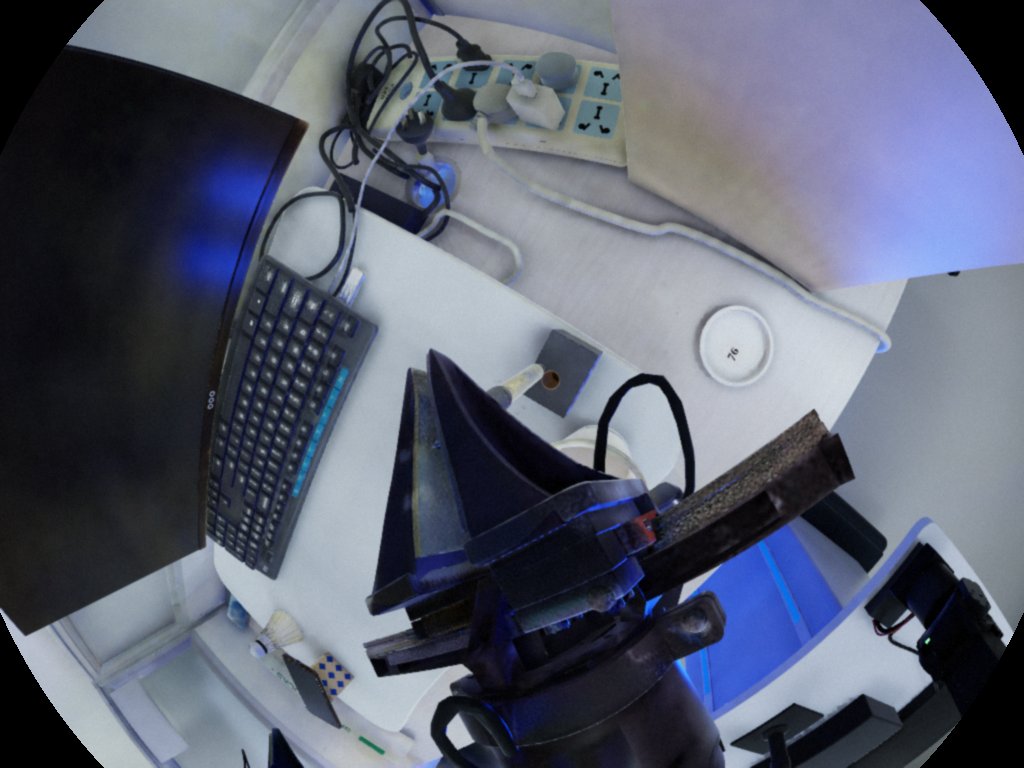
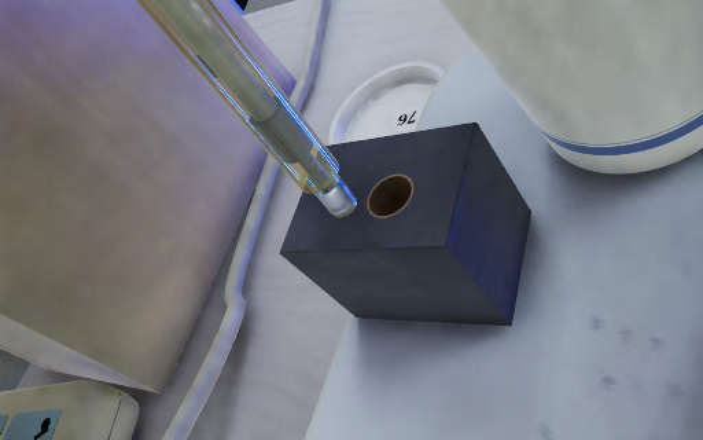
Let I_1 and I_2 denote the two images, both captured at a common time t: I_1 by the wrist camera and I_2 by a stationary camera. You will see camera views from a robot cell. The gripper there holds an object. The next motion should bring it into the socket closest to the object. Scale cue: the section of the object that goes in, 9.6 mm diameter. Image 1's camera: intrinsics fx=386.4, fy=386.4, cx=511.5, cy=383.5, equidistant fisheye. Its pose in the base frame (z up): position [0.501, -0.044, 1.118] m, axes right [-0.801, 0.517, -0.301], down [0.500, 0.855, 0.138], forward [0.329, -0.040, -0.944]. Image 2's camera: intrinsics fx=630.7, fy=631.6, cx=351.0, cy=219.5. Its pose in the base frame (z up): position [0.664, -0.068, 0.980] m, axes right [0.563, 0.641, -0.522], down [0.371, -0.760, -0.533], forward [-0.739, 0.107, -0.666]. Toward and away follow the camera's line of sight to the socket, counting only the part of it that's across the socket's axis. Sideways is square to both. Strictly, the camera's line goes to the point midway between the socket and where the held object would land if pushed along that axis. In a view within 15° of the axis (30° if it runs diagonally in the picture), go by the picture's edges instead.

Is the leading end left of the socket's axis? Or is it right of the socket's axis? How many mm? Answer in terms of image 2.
left, 9.1 mm

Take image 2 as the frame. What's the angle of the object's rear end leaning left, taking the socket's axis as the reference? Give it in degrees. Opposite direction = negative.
-3.4

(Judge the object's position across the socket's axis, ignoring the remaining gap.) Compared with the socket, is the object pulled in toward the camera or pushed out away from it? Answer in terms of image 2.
Pulled in
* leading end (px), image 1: (539, 368)
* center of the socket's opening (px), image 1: (550, 380)
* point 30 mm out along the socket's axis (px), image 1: (539, 386)
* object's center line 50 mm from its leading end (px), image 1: (517, 384)
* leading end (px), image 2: (344, 206)
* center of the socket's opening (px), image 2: (389, 195)
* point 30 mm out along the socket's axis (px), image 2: (316, 111)
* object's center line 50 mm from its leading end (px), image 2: (198, 29)
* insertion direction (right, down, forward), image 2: [0.52, 0.53, 0.67]
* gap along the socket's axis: 8.5 mm
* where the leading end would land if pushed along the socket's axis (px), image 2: (364, 226)
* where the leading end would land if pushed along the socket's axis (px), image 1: (542, 367)
